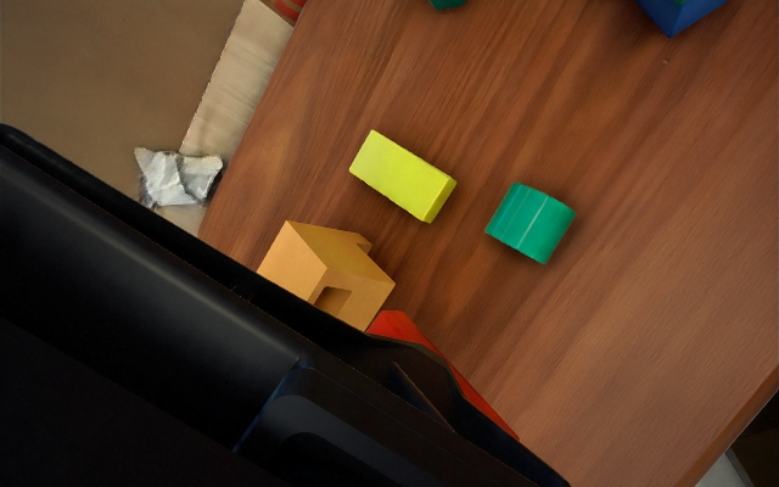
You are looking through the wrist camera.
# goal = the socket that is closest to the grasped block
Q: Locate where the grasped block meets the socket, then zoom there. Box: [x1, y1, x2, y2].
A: [200, 170, 450, 420]
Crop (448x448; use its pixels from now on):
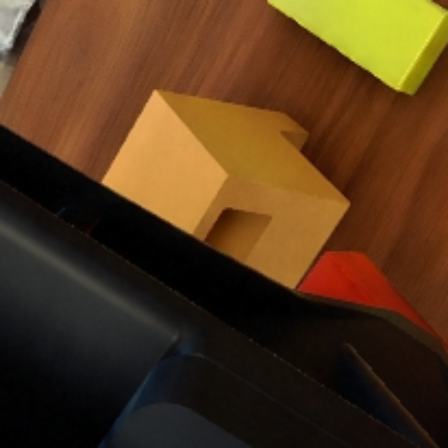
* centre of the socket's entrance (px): (218, 261)
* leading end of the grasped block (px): (308, 298)
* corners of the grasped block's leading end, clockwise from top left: (324, 248), (362, 249), (294, 342), (252, 348)
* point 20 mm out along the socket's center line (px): (258, 315)
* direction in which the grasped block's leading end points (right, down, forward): [-0.60, -0.58, 0.55]
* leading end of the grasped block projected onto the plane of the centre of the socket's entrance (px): (241, 216)
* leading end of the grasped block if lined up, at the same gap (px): (281, 346)
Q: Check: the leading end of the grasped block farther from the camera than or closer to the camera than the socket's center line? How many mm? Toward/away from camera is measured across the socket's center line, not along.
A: closer, 8.6 mm
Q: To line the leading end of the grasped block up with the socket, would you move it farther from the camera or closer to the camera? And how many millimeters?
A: farther, 8.6 mm
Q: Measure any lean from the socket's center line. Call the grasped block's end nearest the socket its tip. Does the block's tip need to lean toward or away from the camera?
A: It needs to lean away from the camera.
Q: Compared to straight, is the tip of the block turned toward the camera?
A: Yes
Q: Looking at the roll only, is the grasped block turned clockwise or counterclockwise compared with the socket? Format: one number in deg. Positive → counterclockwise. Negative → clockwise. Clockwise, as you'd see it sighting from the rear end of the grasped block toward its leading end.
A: 1
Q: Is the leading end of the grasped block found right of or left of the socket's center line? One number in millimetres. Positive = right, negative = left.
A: 11.2
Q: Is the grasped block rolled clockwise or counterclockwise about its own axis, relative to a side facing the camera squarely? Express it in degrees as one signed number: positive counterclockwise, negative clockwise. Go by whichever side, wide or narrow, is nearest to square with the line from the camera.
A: 29
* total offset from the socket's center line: 14.2 mm
